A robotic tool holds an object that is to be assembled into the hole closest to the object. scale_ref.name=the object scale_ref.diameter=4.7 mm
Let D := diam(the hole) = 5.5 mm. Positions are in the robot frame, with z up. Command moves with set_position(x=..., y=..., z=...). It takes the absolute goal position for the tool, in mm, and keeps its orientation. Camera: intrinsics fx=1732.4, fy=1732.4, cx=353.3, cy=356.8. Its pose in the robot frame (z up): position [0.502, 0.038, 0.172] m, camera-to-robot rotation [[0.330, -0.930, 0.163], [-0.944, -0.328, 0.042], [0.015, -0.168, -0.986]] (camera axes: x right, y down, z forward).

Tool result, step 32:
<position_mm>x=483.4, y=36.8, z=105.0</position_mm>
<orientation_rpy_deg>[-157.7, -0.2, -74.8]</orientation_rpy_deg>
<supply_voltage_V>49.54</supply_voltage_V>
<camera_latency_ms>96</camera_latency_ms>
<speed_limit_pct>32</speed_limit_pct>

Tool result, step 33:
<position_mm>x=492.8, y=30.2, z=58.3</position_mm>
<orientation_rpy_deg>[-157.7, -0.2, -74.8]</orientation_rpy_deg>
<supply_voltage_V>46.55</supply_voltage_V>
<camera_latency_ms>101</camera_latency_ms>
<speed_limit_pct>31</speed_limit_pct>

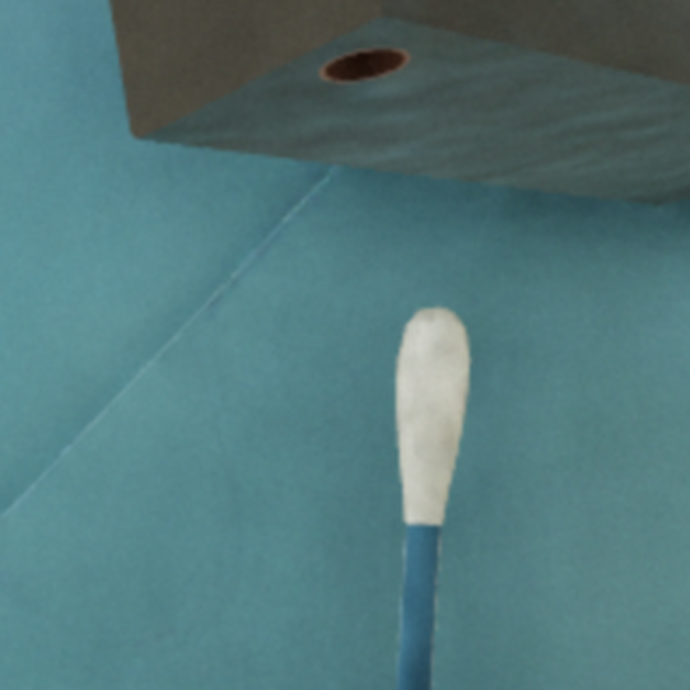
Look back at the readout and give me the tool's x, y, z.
x=492.8, y=30.2, z=58.3
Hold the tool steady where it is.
set_position(x=492.8, y=30.2, z=58.3)
